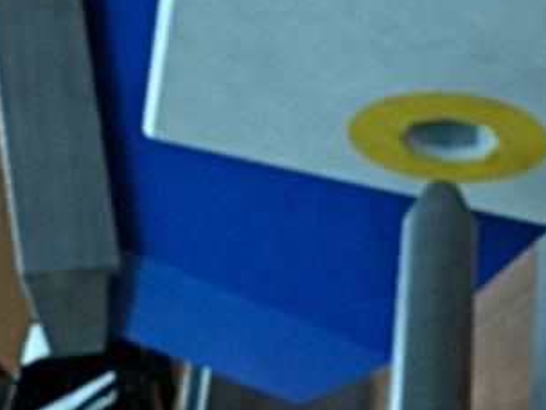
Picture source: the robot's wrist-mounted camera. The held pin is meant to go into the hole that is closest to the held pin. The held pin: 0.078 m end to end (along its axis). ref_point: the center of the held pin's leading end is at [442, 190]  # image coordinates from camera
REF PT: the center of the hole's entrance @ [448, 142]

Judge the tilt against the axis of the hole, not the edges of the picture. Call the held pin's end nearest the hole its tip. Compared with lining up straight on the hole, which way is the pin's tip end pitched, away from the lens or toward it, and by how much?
Away from the lens, 18°
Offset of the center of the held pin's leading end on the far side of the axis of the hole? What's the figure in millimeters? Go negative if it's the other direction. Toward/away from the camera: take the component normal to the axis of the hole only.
-9.3
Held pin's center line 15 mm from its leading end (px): [436, 302]
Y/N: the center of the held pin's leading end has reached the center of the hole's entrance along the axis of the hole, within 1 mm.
No
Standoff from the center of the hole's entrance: 10.3 mm
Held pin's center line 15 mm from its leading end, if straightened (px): [432, 319]
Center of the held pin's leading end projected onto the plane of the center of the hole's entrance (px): [448, 106]
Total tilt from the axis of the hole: 18 degrees
